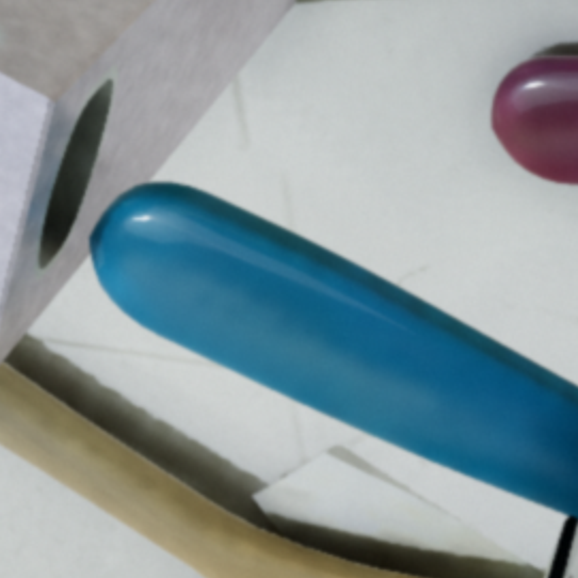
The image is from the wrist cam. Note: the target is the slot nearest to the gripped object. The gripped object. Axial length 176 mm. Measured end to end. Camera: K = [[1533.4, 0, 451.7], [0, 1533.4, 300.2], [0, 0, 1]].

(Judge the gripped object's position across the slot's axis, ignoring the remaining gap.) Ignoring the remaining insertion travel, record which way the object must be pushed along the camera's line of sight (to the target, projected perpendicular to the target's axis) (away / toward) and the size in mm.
Toward, 7 mm

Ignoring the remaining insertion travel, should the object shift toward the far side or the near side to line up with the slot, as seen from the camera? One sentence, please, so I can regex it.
It should shift toward the near side.

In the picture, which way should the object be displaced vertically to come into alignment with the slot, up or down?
Up

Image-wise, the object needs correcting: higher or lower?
Higher

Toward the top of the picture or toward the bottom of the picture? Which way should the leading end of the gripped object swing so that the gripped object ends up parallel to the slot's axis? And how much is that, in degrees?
Up, 1°

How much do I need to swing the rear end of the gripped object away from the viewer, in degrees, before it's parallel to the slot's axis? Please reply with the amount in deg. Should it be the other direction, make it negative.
3

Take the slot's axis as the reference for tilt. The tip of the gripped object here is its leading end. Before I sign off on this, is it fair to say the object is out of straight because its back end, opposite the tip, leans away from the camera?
No
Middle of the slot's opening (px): (73, 179)
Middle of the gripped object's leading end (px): (97, 227)
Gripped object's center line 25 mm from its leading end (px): (289, 324)
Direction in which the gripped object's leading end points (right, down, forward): [-0.89, -0.45, 0.04]
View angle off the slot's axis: 77°
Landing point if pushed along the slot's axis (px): (71, 214)
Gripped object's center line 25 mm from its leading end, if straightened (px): (288, 328)
